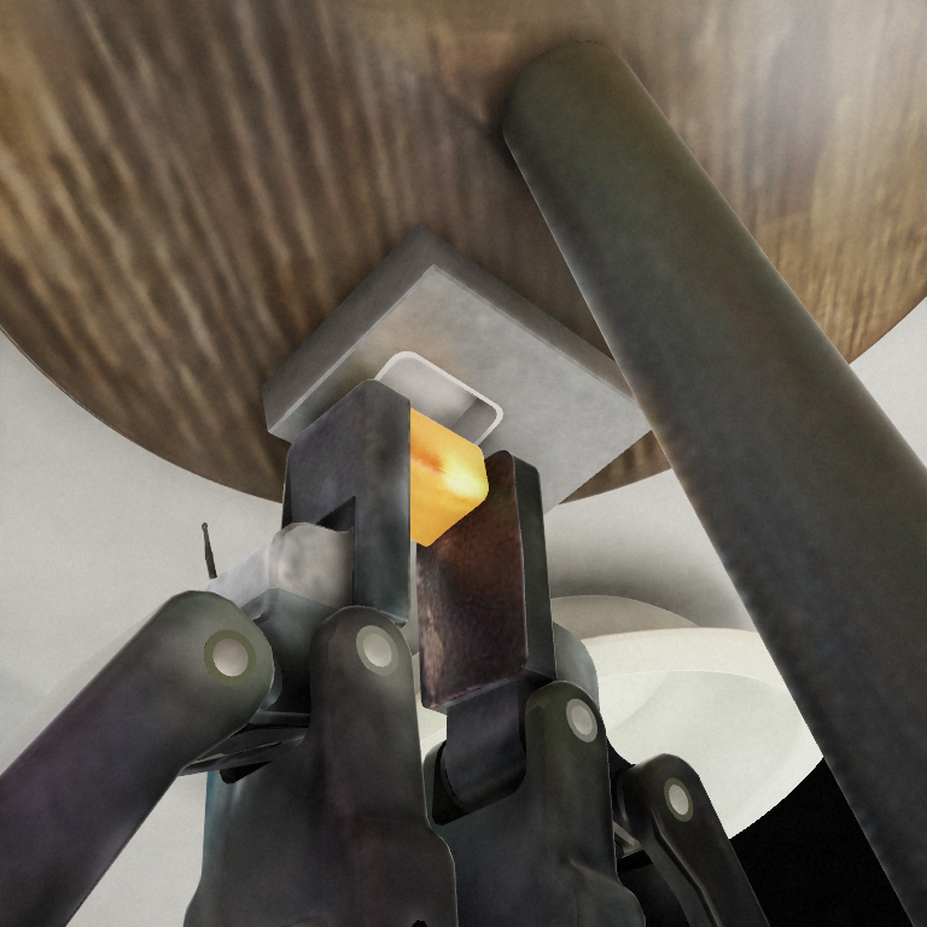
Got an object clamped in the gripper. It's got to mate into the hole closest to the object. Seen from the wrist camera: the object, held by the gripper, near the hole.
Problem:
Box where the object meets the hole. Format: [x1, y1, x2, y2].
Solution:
[190, 290, 570, 670]
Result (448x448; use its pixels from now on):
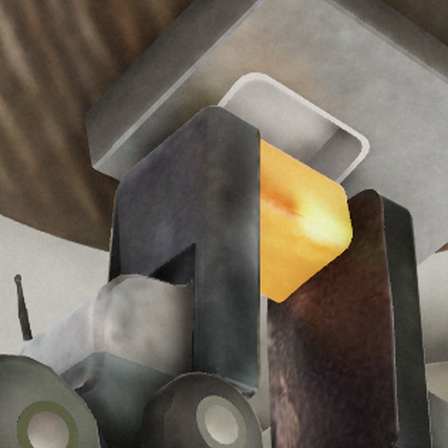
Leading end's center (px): (259, 185)
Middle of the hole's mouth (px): (275, 153)
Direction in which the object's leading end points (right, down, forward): [-0.19, -0.75, 0.63]
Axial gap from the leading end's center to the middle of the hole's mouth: 0.0029 m
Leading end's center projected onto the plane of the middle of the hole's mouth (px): (255, 170)
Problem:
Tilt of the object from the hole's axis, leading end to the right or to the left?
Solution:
Right
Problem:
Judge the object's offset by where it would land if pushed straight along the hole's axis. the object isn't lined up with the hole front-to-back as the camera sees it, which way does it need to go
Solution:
forward, toward the camera
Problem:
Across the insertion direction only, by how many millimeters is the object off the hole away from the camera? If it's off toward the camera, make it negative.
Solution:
+2.2 mm
